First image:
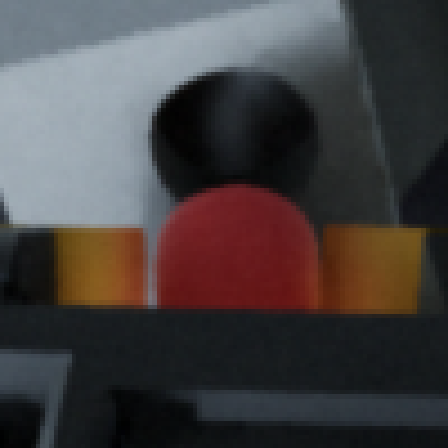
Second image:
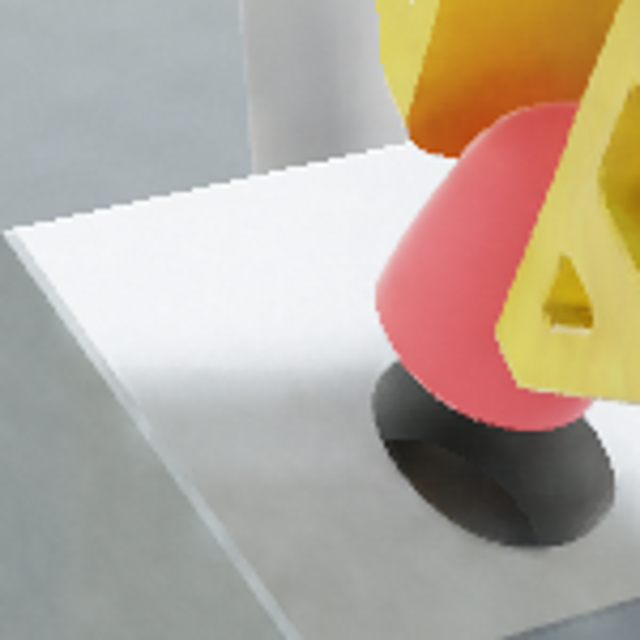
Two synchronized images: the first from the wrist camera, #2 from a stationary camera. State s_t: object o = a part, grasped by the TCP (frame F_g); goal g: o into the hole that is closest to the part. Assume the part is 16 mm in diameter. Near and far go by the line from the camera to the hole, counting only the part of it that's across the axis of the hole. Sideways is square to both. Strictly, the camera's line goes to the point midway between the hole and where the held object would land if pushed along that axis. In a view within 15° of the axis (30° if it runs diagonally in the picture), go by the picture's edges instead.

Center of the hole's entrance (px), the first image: (234, 145)
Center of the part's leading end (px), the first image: (237, 253)
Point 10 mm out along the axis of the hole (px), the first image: (235, 192)
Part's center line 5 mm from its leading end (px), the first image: (236, 280)
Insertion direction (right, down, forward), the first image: [0.01, -0.58, 0.82]
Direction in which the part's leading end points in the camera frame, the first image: [0.03, -0.57, 0.82]
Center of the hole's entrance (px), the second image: (494, 444)
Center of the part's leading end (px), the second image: (485, 340)
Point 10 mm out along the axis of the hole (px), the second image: (560, 348)
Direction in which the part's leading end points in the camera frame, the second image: [-0.45, 0.61, 0.65]
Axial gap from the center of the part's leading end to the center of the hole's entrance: 0.0109 m
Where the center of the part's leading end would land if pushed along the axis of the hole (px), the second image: (414, 447)
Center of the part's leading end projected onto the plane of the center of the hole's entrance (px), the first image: (236, 199)
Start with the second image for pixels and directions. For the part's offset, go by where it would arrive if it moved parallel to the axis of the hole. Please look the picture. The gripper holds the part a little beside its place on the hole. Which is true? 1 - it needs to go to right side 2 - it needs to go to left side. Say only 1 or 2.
1
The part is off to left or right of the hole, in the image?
Left
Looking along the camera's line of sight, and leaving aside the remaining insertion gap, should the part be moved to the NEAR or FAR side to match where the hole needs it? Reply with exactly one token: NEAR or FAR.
FAR
